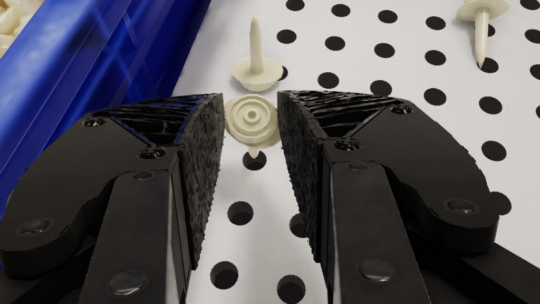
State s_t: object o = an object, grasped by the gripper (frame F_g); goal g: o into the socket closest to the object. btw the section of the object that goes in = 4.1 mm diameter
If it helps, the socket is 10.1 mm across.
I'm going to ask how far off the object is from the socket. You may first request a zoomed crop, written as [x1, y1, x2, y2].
[210, 90, 310, 190]
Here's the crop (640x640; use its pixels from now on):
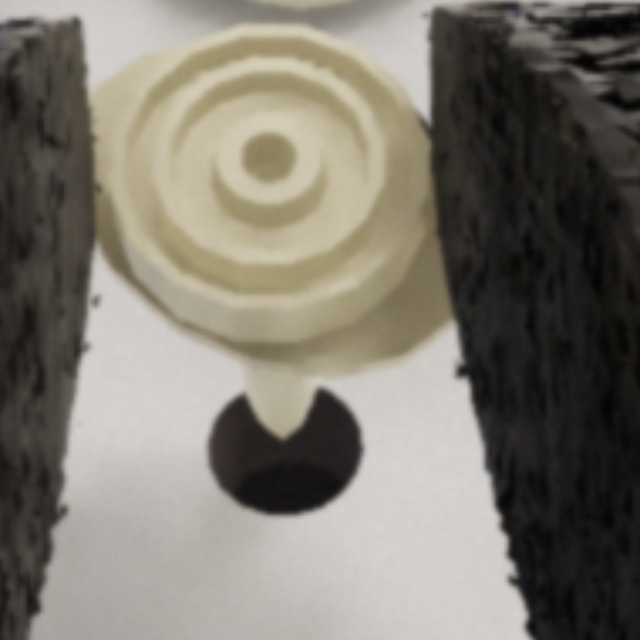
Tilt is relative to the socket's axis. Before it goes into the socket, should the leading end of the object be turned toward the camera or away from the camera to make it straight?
toward
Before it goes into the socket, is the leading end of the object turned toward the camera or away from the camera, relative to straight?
away
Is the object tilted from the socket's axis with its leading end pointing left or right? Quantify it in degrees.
left, 1°
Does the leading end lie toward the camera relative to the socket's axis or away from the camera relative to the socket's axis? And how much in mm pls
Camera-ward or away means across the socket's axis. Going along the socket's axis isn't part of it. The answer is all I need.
away, 0.1 mm
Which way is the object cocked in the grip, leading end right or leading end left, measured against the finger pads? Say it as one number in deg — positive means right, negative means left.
0
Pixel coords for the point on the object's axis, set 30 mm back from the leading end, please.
(272, 231)
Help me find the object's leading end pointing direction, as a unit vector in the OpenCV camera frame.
[-0.01, 0.40, 0.92]
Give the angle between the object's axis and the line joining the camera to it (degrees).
22°
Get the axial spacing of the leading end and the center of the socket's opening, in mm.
0.8 mm
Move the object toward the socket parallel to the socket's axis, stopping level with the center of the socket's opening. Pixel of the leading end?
(284, 445)
